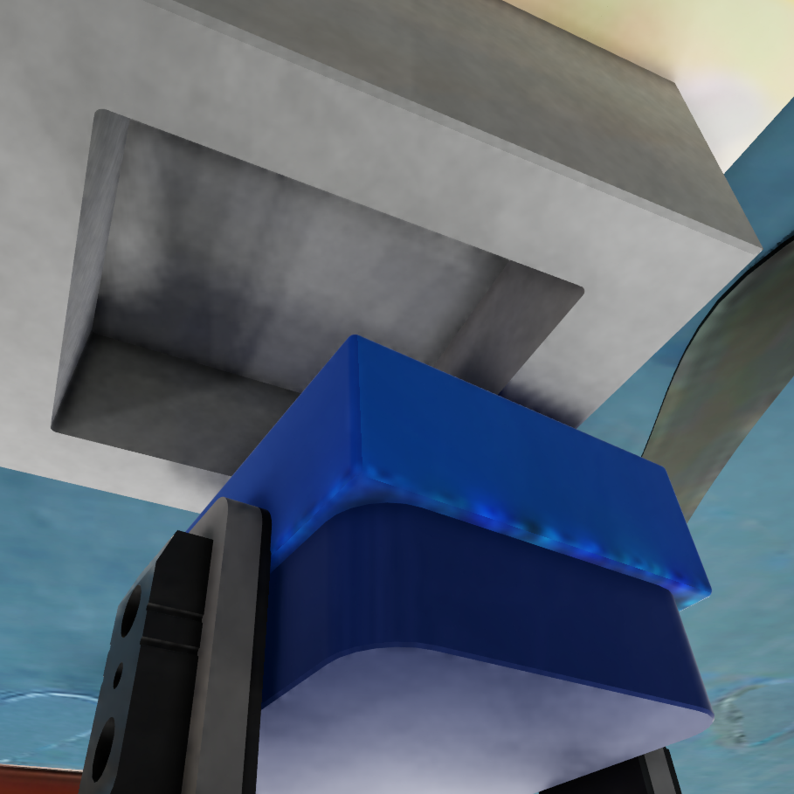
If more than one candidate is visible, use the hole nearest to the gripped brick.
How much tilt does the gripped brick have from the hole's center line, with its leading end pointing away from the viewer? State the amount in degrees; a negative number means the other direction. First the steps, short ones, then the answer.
If it were straight, the gripped brick would be seen about 58° from end-on
It's seen about 57° from end-on
Its back end leans 58 - 57 = 1° toward the viewer, so its leading end points away from the viewer
So: 1
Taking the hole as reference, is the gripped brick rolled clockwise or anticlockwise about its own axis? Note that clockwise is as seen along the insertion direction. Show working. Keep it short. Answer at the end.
Across its leading end, its midline runs from x=248, y=451 to x=541, y=547
Matched to the hole, that would run from x=237, y=469 to x=558, y=534
So it's rolled about 10° clockwise
So: Clockwise
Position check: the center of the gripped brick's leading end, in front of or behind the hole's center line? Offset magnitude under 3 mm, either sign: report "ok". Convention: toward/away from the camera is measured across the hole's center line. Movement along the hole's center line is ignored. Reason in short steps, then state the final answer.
Leading end at x=410, y=504, hole at x=285, y=368
Gap along the axis ≈ 5.7 mm
Pushed straight in, it lands at x=409, y=477
Its miss has a component of 100.3 px away from the viewer
Scale that way ≈ 3.61 px/mm
Offset = 100.3 / 3.61 = 27.8 mm
So: Behind
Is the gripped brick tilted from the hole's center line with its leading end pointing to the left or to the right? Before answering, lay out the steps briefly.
Leading end at x=410, y=504
30 mm back along its center line: x=425, y=674
If it were straight, that would be at x=410, y=675
The difference has a component of 14.3 px to the right
At about 6.6 px/mm, that's 14.3 / 6.6 = 2.2 mm
Its back end leans asin(2.2 / 30) = 4° that way, so its leading end points to the left
So: Left
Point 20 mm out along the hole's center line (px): x=269, y=476
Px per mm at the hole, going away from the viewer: 4.3
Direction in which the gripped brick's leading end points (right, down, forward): [-0.04, -0.73, 0.68]
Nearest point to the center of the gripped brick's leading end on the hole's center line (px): x=281, y=396
